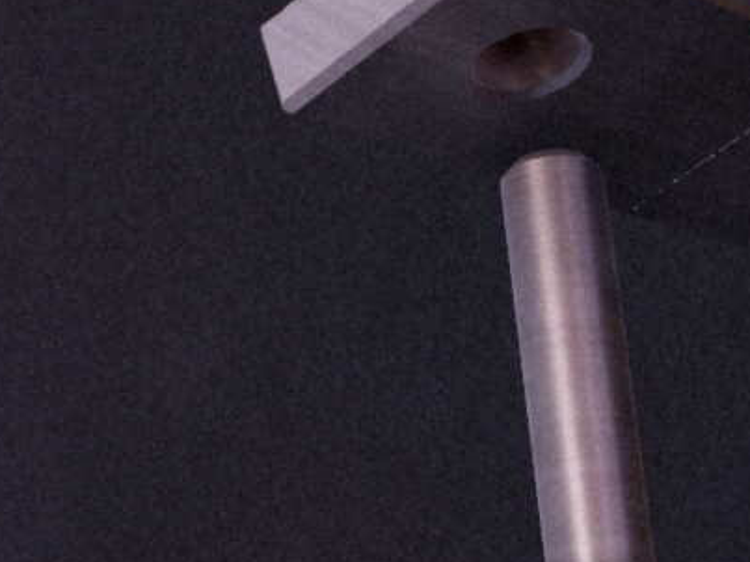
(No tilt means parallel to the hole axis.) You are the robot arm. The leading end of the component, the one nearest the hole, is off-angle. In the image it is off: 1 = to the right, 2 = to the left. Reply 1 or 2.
1
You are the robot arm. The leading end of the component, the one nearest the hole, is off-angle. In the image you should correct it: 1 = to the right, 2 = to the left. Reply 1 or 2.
2
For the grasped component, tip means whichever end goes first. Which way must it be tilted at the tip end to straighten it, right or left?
left
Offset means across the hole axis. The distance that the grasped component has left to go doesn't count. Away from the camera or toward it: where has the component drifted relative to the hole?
Away from it
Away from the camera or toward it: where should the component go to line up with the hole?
Toward it
